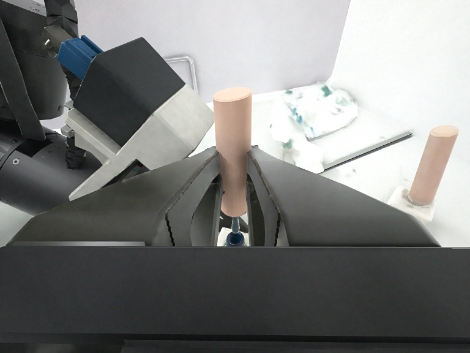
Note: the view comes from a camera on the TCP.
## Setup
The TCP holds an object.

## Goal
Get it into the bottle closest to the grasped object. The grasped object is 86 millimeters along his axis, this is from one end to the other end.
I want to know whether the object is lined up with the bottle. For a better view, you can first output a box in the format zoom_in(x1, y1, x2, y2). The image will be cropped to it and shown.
zoom_in(190, 180, 290, 280)
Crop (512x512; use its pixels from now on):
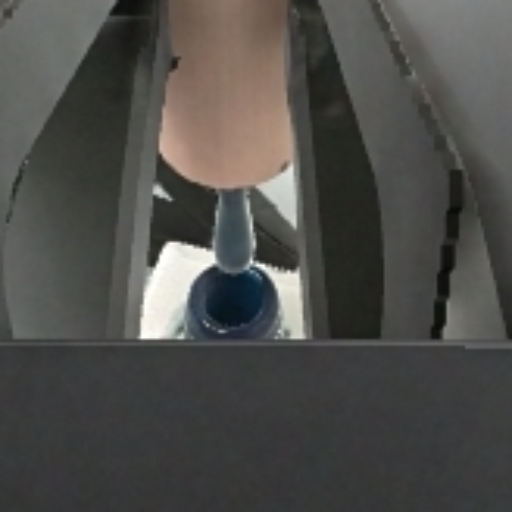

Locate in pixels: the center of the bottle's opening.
(233, 296)

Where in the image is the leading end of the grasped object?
(234, 262)

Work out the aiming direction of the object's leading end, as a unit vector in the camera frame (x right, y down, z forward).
[0.01, 0.71, 0.70]

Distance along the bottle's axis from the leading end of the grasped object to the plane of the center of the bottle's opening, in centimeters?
1.0 cm

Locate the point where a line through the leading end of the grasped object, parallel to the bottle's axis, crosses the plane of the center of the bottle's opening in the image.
(235, 308)

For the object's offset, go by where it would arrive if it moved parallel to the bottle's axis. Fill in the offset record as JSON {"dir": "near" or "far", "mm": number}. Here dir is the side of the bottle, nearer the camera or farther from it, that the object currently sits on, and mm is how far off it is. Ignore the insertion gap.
{"dir": "near", "mm": 2}
